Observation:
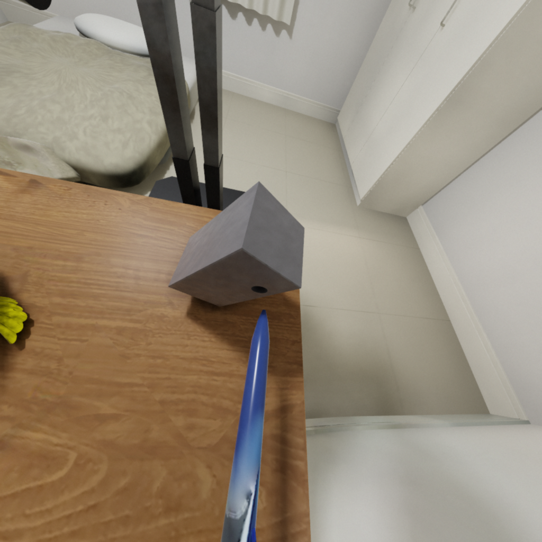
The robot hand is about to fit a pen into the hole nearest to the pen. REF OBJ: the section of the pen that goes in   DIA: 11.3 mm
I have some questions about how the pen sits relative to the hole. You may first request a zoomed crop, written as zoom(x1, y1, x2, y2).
zoom(210, 260, 320, 370)
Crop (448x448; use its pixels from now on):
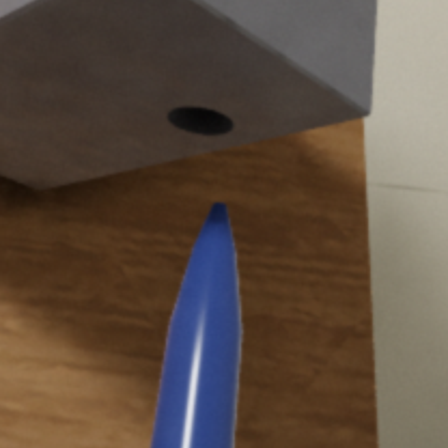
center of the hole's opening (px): (200, 121)
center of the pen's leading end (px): (219, 206)
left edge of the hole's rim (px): (166, 115)
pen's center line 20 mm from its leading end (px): (206, 324)
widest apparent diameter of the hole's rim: 68 px
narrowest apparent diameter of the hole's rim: 26 px
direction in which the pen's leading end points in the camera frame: [0.08, -0.76, 0.65]
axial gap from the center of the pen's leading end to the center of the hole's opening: 16.0 mm
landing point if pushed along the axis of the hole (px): (232, 119)
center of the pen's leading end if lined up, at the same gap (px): (185, 206)

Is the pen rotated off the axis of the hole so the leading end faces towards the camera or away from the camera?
away

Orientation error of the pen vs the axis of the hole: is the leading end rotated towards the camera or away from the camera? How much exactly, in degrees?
11° away

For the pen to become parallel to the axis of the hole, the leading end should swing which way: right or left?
right

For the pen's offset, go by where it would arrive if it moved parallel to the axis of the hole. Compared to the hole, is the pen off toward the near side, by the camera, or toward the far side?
Toward the near side, 3.2 mm.
